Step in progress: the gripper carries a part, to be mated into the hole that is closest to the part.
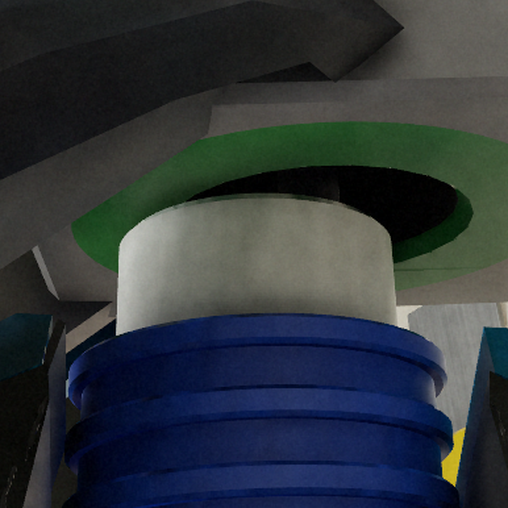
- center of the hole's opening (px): (318, 223)
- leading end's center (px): (255, 242)
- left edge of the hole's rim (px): (171, 233)
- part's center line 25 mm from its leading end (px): (260, 462)
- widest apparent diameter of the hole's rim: 292 px
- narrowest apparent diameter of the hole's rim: 102 px
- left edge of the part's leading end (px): (120, 248)
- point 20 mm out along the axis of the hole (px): (330, 396)
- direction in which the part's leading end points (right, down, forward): [-0.04, -0.86, 0.52]
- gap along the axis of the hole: 1.3 mm
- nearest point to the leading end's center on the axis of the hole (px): (319, 234)
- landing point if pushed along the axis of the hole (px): (255, 232)
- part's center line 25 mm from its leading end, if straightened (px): (265, 462)
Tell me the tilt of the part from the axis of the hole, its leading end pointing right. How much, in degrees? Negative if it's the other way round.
1
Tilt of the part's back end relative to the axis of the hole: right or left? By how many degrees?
left, 1 deg
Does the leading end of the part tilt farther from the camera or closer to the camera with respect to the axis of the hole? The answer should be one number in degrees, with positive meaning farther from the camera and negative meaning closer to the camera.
1
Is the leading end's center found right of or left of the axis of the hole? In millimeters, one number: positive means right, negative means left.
-7.5
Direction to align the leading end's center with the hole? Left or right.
right
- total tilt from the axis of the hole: 2 deg
